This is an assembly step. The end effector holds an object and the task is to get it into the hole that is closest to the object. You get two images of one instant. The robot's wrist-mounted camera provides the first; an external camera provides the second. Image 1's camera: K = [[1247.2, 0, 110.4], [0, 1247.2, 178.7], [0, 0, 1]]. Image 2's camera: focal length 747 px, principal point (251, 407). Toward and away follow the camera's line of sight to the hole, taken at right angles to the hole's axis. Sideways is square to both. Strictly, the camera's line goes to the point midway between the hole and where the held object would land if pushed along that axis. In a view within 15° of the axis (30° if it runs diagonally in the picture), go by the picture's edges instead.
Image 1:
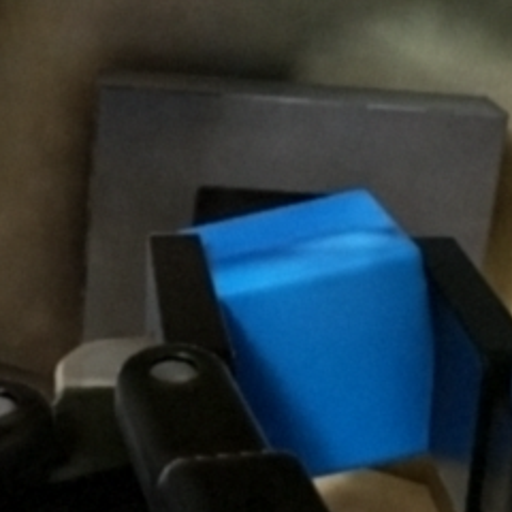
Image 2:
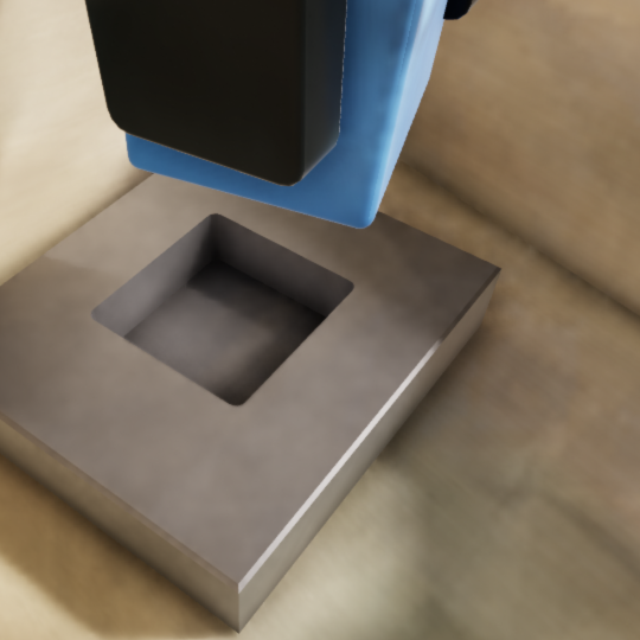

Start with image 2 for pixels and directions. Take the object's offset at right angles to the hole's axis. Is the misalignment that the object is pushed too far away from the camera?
No

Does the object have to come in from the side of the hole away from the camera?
No

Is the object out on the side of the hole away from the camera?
No

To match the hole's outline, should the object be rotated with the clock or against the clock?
with

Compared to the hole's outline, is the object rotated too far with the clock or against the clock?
against

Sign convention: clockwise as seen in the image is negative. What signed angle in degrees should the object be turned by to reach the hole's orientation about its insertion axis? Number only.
-17

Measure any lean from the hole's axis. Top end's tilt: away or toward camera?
toward

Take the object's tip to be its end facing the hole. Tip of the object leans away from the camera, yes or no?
Yes

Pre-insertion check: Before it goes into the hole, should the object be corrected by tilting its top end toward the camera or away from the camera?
Its top end should be tilted 3° away from the camera.

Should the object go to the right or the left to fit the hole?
It should go to the left.

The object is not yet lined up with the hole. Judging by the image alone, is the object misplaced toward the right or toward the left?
Toward the right

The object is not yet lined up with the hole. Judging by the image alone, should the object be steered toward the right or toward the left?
Toward the left
